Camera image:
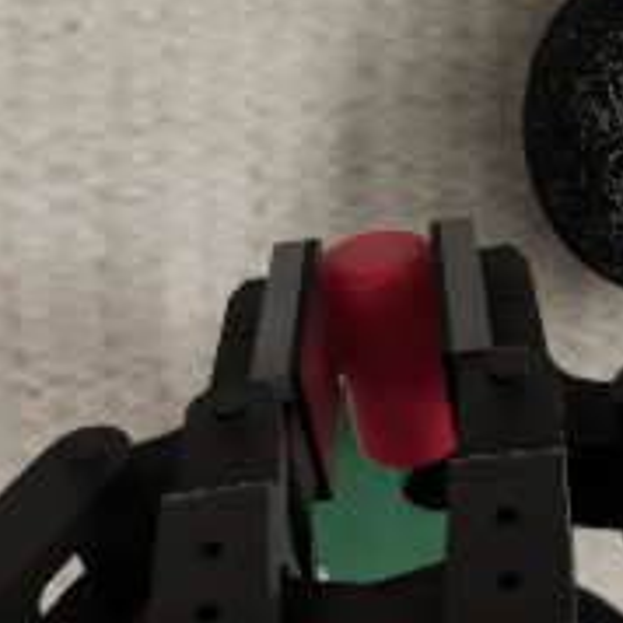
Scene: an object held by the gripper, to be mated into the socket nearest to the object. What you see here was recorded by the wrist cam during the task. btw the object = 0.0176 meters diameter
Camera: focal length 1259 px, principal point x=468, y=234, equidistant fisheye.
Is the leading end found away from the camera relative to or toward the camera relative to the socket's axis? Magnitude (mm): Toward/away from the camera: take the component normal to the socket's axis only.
0 mm
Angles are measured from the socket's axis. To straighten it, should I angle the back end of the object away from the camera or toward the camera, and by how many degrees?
Toward the camera, 35 degrees
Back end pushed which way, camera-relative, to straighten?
Toward the camera.
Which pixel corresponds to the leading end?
x=412, y=440
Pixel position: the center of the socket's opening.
x=442, y=460
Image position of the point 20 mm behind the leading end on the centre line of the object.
x=391, y=335
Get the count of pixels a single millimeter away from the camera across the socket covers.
5.5
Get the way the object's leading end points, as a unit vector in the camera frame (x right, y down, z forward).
[0.14, 0.89, 0.43]
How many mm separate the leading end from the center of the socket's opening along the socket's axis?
13 mm
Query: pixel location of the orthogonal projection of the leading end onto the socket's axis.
x=436, y=433
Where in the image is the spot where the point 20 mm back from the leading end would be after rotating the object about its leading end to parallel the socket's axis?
x=398, y=394
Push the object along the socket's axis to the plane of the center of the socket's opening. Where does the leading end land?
x=420, y=467
